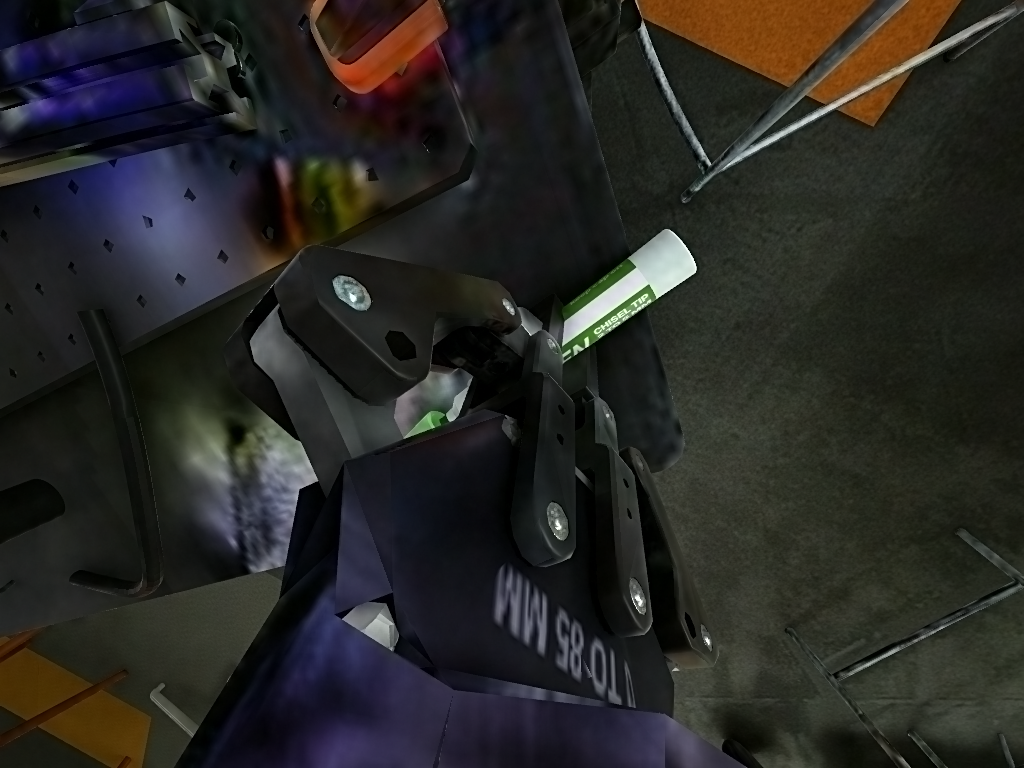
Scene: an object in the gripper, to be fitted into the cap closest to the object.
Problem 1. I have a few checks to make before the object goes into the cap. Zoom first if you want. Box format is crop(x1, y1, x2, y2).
crop(390, 370, 490, 470)
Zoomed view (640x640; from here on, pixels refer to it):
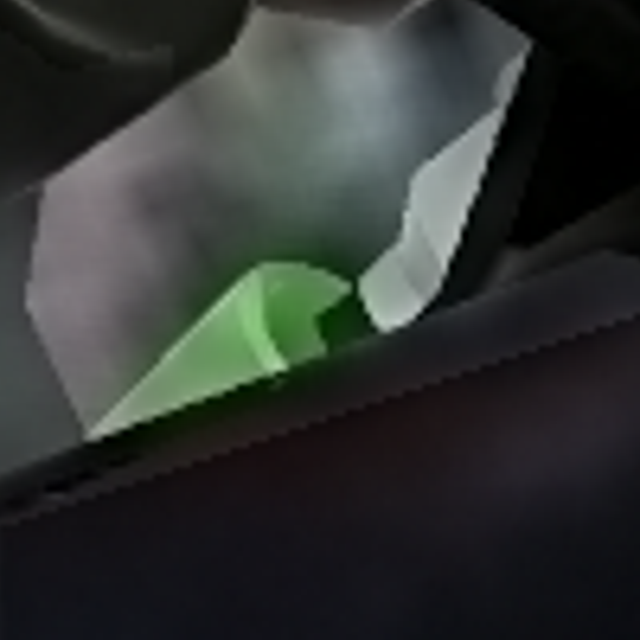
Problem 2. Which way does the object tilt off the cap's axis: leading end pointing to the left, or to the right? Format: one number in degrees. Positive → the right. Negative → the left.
-9.2
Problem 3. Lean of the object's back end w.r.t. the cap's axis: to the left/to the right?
right
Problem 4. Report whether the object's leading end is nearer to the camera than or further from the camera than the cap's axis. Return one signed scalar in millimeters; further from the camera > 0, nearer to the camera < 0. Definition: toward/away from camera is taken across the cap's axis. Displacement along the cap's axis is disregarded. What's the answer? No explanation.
-5.1
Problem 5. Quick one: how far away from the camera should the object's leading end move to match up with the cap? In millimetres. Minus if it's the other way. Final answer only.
5.1
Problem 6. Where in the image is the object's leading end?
x=338, y=343
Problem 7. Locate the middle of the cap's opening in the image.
x=342, y=351
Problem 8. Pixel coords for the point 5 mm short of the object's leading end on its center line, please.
x=392, y=303
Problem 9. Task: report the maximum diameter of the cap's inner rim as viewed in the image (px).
190
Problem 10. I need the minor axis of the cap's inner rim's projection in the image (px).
98
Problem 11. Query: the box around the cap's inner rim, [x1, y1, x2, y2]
[263, 279, 418, 426]
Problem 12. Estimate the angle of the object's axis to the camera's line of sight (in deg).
61.0
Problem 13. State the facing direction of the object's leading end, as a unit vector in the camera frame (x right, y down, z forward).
[-0.78, 0.56, 0.29]
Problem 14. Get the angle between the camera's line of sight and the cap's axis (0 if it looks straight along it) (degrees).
59.6
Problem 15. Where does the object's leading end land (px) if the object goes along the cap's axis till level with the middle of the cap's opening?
x=309, y=373
